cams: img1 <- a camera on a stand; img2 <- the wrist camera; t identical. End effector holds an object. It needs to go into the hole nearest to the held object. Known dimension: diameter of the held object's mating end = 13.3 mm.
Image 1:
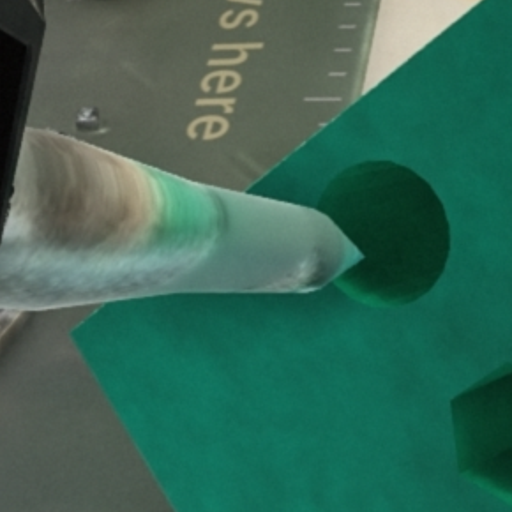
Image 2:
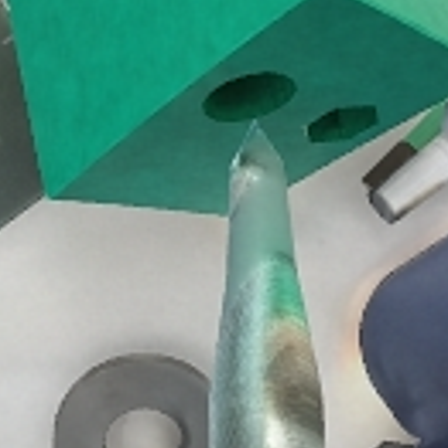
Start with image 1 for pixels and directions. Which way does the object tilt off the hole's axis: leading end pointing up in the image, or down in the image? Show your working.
Leading end at x=365, y=256
30 mm back along its center line: x=155, y=233
If it were straight, that would be at x=207, y=300
The difference has a component of 78.3 px up in the image
At about 11.55 px/mm, that's 78.3 / 11.55 = 6.8 mm
Its tail end leans asin(6.8 / 30) = 13° that way, so its leading end points down in the image
So: down
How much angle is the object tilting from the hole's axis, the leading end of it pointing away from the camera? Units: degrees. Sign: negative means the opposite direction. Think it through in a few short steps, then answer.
Leading end at x=365, y=256
30 mm back along its center line: x=155, y=233
If it were straight, that would be at x=207, y=300
The difference has a component of 38.9 px away from the camera
At about 9.69 px/mm, that's 38.9 / 9.69 = 4.0 mm
Its tail end leans asin(4.0 / 30) = 8° that way, so its leading end points toward the camera
So: -8
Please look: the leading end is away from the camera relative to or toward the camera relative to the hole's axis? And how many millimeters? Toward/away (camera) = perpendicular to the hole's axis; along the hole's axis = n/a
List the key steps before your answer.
Image 1: leading end at x=365, y=256, hole at x=380, y=234
Image 2: leading end at x=254, y=119, hole at x=249, y=98
Let g be the gap along the axis, d the offset away from image 1's camera, and s the offset downward in image 1
s ≈ 1.8 mm
In image 1 it looks 2.0 mm out along the axis: 0.45 g + 0.89 d - 0.01 s = 2.0
In image 2 it looks 3.5 mm out along the axis: 0.88 g + 0.14 d + 0.45 s = 3.5
Solving: g = 2.9 mm, d = 0.8 mm
So: 0.8 mm away
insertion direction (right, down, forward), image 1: [0.61, -0.07, 0.79]
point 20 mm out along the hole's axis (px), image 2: x=284, y=213
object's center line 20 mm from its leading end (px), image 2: x=260, y=231
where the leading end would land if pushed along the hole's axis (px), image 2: x=249, y=104
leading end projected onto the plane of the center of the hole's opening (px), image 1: x=378, y=253
